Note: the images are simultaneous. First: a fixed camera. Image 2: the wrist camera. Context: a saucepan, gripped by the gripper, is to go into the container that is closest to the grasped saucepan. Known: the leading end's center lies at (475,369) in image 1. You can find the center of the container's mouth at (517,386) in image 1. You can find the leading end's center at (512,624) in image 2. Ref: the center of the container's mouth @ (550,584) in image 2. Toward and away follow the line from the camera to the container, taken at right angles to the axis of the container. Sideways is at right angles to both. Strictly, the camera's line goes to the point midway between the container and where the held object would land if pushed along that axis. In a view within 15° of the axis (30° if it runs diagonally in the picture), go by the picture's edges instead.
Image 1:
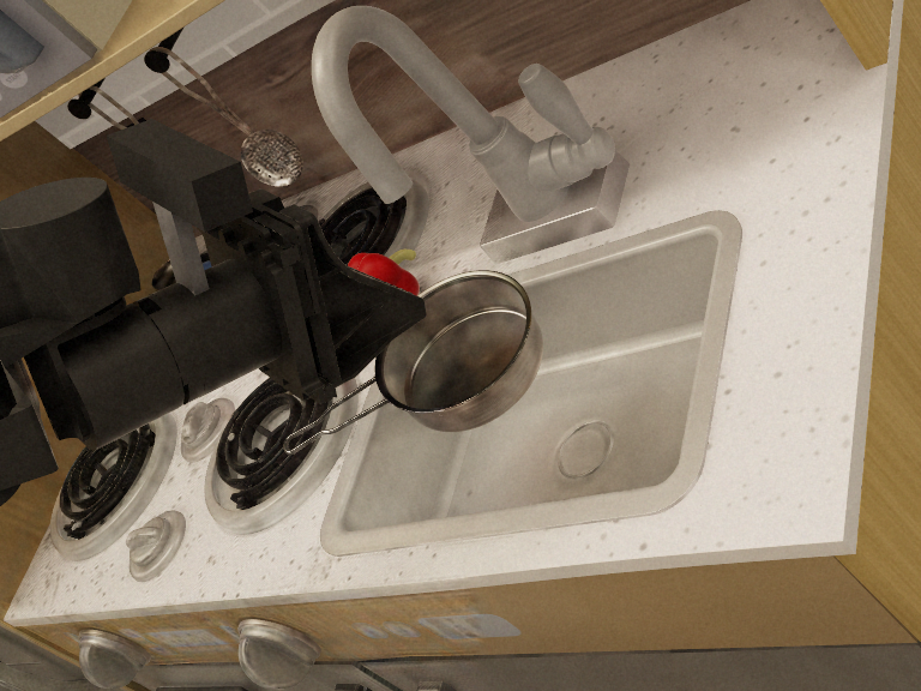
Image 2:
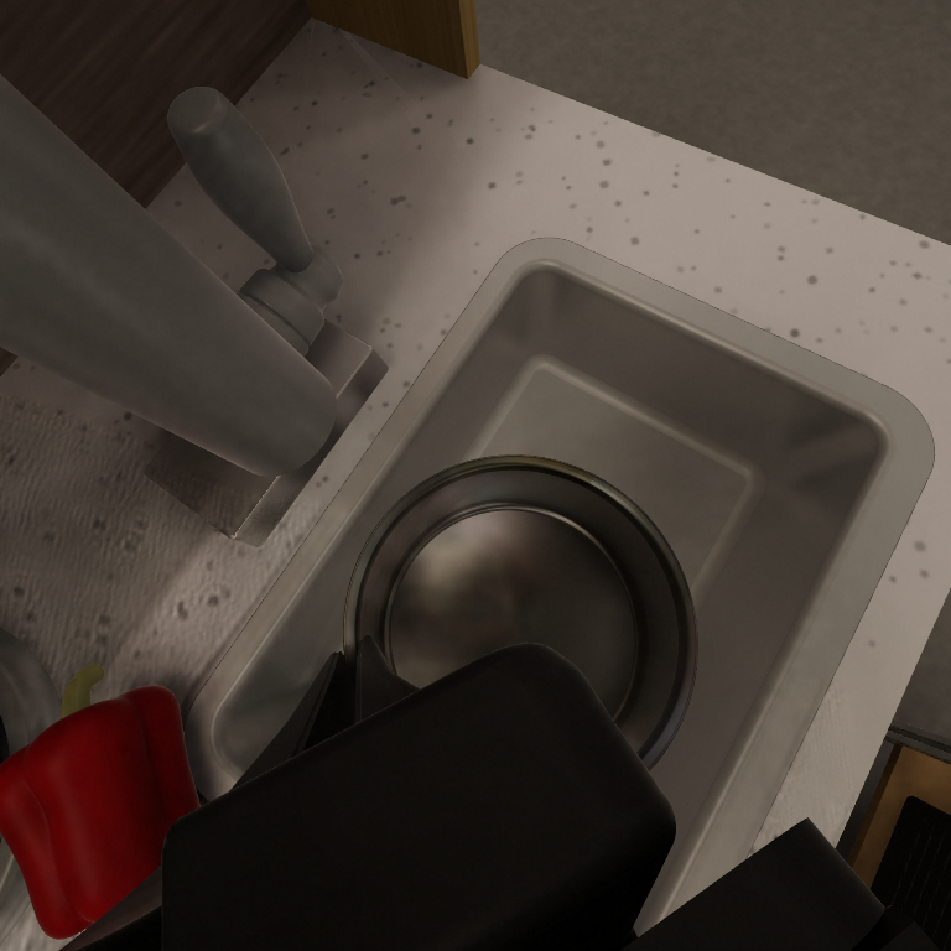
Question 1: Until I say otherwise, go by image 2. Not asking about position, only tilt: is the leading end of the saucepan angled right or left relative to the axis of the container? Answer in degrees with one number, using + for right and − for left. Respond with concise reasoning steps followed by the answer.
Leading end at (512,624)
20 mm back along its center line: (516,616)
If it were straight, that would be at (509,629)
The difference has a component of 7.1 px right
At about 3.44 px/mm, that's 7.1 / 3.44 = 2.1 mm
Its back end leans asin(2.1 / 20) = 6° that way, so its leading end points left
Answer: -6
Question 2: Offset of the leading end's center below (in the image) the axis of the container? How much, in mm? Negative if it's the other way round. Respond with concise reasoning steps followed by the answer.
Leading end at (512,624), container at (550,584)
Gap along the axis ≈ 16.6 mm
Pushed straight in, it lands at (513,622)
Its miss has a component of 38.0 px down in the image
Scale that way ≈ 2.83 px/mm
Offset = 38.0 / 2.83 = 13.4 mm
Answer: 13.4
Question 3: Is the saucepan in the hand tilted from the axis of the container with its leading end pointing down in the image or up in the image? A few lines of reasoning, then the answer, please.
Leading end at (512,624)
20 mm back along its center line: (516,616)
If it were straight, that would be at (509,629)
The difference has a component of 12.7 px up in the image
At about 3.58 px/mm, that's 12.7 / 3.58 = 3.5 mm
Its back end leans asin(3.5 / 20) = 10° that way, so its leading end points down in the image
Answer: down
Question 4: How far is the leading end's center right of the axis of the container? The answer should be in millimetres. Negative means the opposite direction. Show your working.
Leading end at (512,624), container at (550,584)
Gap along the axis ≈ 16.6 mm
Pushed straight in, it lands at (513,622)
Its miss has a component of 38.4 px left
Scale that way ≈ 2.75 px/mm
Offset = 38.4 / 2.75 = 14.0 mm
Answer: -14.0
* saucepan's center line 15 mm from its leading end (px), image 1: (462,354)
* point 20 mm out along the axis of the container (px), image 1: (495,366)
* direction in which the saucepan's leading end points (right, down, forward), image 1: [0.46, 0.59, 0.66]
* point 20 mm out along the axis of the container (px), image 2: (553,582)
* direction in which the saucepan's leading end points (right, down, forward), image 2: [0.00, 0.41, 0.91]
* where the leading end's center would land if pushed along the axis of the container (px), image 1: (493,385)
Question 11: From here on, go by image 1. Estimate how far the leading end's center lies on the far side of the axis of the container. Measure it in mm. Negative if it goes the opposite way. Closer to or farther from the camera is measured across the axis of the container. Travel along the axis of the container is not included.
17.4
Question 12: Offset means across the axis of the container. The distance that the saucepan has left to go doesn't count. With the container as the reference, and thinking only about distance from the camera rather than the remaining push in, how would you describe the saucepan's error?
Further from the camera than the target
